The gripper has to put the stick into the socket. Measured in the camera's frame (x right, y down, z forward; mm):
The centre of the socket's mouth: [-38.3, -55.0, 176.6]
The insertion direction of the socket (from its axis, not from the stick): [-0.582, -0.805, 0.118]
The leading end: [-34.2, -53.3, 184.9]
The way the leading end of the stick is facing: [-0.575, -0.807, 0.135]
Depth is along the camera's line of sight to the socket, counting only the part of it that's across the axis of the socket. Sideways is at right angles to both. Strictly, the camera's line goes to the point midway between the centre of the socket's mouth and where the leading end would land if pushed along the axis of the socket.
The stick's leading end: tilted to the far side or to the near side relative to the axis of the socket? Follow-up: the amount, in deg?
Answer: far side, 1 deg

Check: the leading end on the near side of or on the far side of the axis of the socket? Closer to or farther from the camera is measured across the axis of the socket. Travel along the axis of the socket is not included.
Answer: far side

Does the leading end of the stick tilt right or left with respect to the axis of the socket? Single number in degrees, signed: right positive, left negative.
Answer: 0

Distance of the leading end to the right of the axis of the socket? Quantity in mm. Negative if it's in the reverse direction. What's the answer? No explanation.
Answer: 2.2
